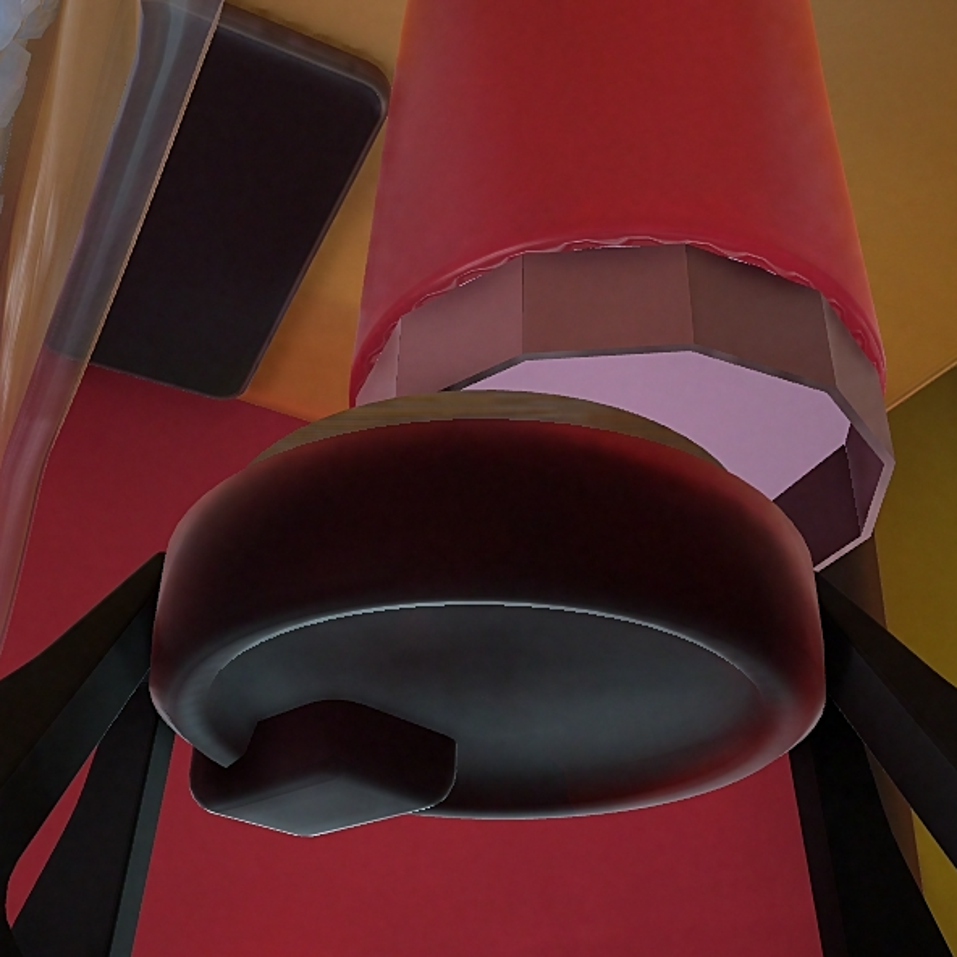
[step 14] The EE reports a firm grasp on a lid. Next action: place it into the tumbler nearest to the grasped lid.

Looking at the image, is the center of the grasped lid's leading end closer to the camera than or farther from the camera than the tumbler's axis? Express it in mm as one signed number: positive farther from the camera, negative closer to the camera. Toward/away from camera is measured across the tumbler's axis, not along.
-7.3

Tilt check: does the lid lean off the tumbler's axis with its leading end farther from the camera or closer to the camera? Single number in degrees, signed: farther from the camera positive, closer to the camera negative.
-0.7

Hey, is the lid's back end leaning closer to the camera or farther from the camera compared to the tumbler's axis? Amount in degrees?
0.7° farther

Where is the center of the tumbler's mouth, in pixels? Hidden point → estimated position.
x=613, y=510

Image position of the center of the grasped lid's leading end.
x=485, y=545

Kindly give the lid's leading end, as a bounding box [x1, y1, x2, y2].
[224, 389, 750, 649]

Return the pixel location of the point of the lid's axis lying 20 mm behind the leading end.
x=482, y=680

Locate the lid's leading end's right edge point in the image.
x=752, y=542

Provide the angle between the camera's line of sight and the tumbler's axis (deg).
59.0

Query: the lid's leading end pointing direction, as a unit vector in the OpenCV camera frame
[0.04, -0.86, 0.51]

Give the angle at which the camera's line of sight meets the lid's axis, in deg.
61.4

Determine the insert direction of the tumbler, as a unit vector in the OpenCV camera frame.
[0.03, -0.86, 0.52]

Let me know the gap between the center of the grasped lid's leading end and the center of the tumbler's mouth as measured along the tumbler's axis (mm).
9.6

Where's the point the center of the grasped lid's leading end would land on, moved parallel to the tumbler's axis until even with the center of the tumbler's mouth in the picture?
x=486, y=486

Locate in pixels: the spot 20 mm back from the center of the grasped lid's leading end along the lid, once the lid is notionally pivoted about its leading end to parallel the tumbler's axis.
x=482, y=680

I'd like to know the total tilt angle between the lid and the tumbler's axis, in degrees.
0.7
